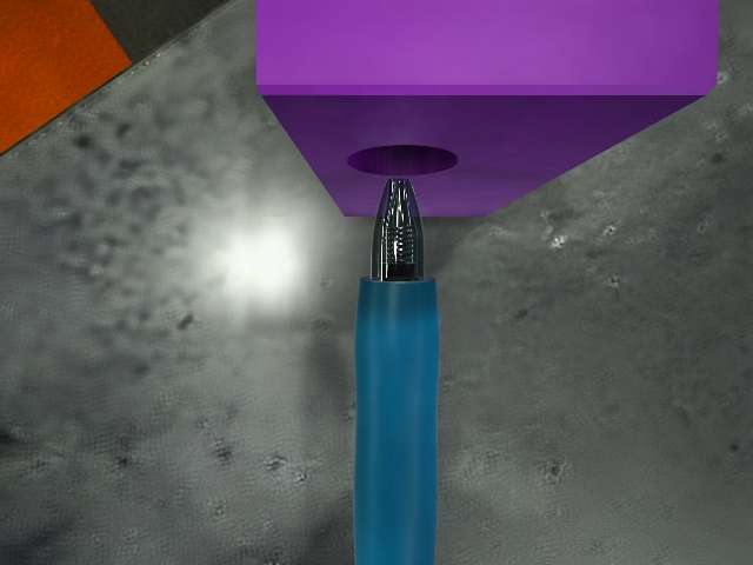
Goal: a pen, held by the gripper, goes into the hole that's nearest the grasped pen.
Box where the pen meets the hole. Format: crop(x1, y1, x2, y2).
crop(150, 100, 530, 480)
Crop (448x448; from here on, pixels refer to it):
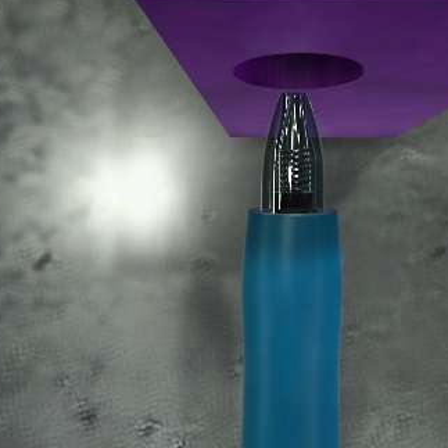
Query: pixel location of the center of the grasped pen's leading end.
(293, 93)
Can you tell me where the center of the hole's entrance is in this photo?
(298, 73)
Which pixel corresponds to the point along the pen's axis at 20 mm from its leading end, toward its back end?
(292, 280)
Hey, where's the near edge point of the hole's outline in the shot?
(298, 52)
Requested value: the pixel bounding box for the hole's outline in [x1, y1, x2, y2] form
[232, 52, 364, 89]
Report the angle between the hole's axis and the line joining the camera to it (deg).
75
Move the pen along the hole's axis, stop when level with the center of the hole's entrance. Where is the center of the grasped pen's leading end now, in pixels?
(293, 73)
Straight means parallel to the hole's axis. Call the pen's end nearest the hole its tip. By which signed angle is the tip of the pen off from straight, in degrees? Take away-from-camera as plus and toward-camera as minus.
-5°
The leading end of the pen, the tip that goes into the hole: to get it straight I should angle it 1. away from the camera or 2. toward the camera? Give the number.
1
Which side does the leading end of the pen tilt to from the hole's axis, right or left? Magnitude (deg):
0°
